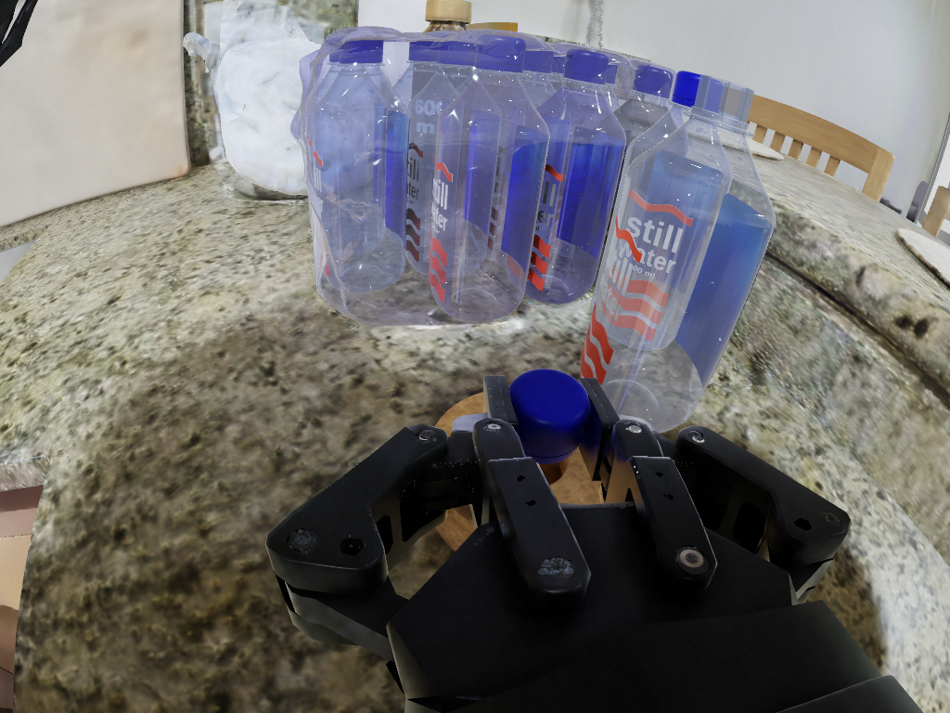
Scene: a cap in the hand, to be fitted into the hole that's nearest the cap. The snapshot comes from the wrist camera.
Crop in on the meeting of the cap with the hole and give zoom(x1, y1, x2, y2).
zoom(430, 340, 630, 540)
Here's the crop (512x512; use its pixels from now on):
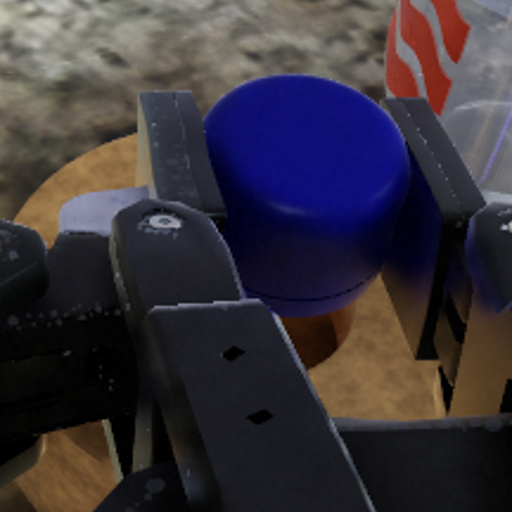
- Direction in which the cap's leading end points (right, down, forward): [-0.06, 0.76, 0.65]
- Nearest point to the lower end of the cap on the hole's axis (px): (270, 211)

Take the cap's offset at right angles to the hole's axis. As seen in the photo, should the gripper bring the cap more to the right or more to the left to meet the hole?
It should bring it more to the left.

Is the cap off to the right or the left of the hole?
It's off to the right.
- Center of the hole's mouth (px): (249, 290)
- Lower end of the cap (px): (284, 237)
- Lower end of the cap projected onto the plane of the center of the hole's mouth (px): (261, 315)
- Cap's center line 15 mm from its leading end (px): (302, 165)

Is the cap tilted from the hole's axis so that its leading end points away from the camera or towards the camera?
Away

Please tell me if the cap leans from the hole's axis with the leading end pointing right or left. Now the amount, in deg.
Right, 1°
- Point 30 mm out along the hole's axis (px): (285, 153)
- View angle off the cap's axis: 41°
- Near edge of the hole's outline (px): (225, 373)
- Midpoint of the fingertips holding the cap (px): (277, 158)

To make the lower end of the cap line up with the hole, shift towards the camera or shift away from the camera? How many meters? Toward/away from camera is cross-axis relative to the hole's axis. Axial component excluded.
Away, 0.0044 m
